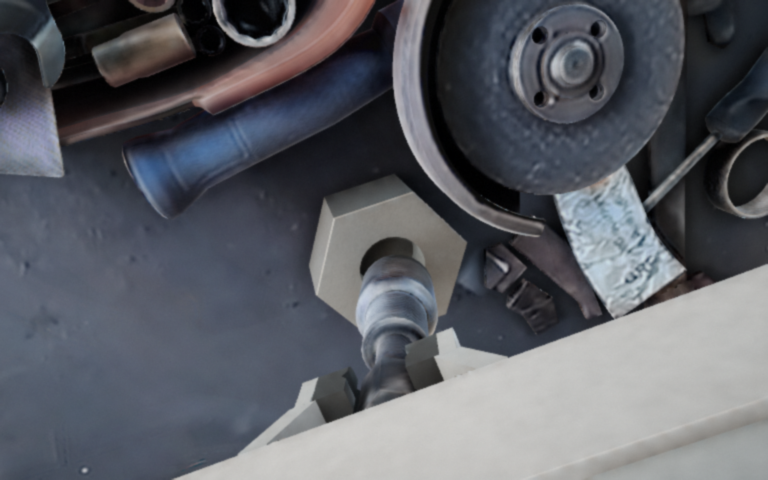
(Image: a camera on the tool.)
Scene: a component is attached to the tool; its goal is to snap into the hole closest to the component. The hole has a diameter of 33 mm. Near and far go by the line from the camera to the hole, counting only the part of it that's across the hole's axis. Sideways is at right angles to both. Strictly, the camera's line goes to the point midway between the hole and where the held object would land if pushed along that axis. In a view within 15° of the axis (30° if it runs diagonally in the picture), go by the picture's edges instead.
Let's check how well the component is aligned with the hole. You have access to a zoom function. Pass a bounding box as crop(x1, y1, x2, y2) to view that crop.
crop(240, 190, 530, 480)
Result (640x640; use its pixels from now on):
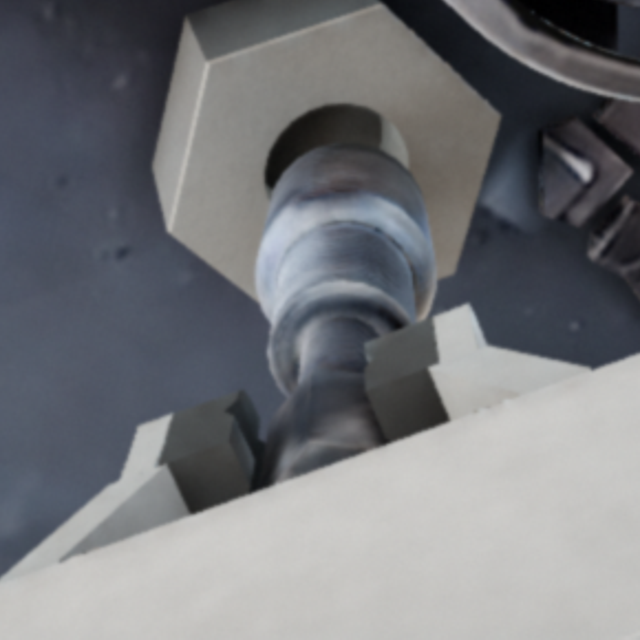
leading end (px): (347, 217)
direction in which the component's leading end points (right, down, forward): [0.03, -0.24, 0.97]
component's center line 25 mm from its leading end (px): (346, 260)
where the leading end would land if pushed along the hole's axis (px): (322, 174)

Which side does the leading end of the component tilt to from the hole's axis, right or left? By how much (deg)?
9° right

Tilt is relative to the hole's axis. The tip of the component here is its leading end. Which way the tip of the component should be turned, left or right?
It should be turned to the left.
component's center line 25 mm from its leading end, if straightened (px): (377, 269)

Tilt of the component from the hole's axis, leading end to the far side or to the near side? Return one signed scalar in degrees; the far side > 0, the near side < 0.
11

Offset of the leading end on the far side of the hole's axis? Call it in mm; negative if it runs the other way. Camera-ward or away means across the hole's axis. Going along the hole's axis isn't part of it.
-1.7
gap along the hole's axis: 24.5 mm
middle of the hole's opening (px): (337, 173)
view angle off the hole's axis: 25°

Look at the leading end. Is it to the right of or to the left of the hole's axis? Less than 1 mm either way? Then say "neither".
left

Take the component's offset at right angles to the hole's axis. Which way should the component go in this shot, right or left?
It should go right.
